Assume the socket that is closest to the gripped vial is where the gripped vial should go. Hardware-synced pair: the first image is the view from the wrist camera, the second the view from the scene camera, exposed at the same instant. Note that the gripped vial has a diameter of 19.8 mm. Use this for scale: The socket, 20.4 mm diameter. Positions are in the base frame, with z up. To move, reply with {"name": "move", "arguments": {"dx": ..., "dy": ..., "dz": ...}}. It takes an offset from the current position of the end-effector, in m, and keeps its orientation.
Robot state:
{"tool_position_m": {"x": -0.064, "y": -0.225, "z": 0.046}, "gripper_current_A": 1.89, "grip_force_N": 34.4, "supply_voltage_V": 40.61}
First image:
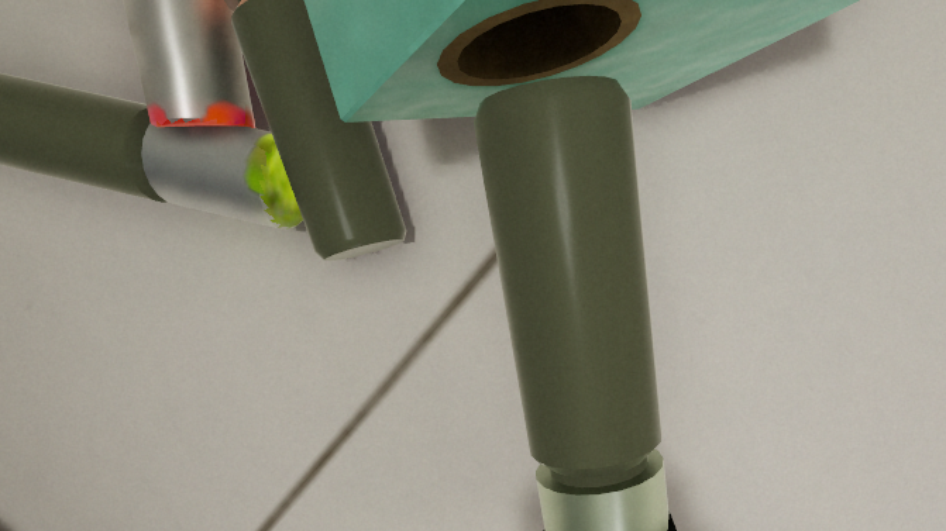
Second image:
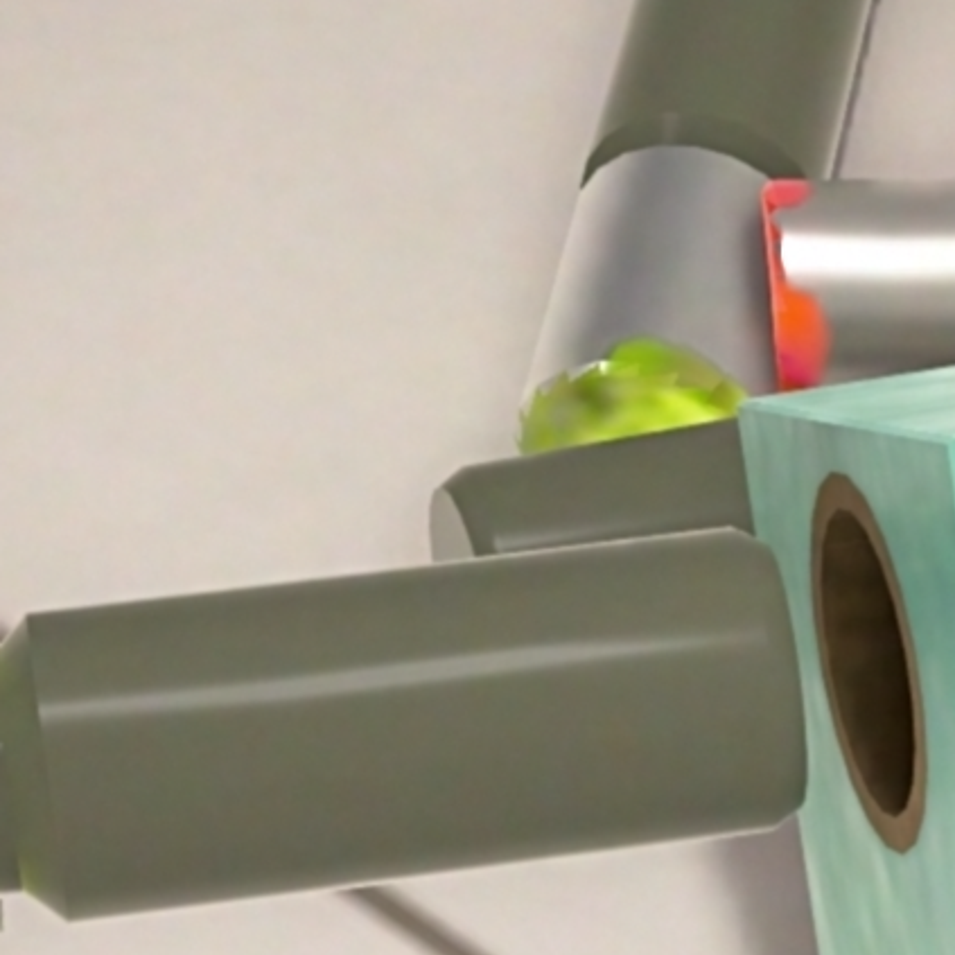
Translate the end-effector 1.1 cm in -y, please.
{"name": "move", "arguments": {"dx": 0.000, "dy": -0.011, "dz": 0.000}}
